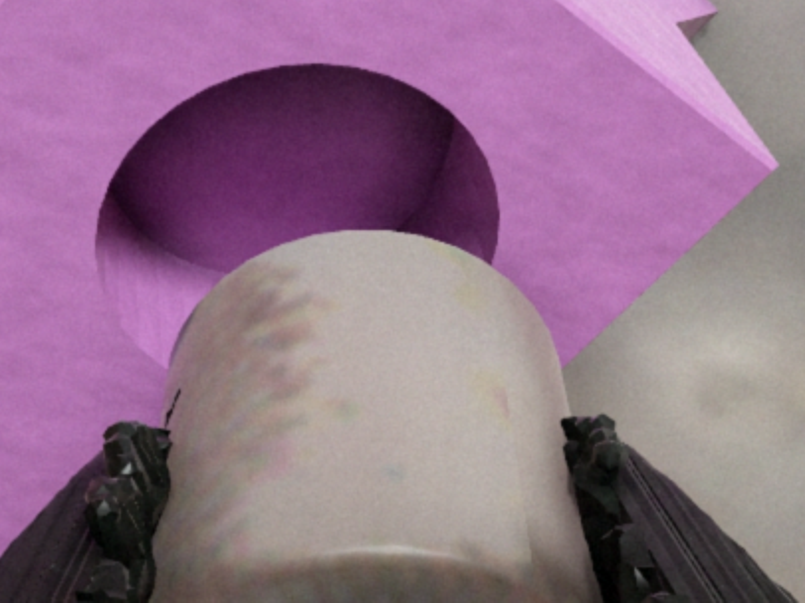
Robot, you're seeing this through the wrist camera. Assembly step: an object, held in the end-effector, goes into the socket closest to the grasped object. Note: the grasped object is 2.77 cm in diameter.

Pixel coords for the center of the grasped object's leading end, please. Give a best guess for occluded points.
(363, 386)

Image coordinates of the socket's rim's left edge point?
(101, 287)

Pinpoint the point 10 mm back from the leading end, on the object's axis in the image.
(366, 486)

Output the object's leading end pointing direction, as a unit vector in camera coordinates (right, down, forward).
[-0.01, -0.50, 0.87]

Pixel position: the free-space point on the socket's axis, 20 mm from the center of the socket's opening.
(335, 411)

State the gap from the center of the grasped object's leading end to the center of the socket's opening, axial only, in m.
0.0158 m

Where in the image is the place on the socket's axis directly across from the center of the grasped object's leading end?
(327, 371)

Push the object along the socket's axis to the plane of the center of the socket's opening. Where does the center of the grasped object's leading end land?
(332, 257)

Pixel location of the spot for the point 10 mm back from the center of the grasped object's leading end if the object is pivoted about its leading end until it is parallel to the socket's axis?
(386, 486)

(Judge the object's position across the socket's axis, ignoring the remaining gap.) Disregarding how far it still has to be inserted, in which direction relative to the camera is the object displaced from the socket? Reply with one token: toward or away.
away

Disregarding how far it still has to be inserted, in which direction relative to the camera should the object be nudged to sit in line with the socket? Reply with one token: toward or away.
toward

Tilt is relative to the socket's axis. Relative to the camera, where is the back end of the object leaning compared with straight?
Toward the camera

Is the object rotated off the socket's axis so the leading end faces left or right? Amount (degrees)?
Right, 7°
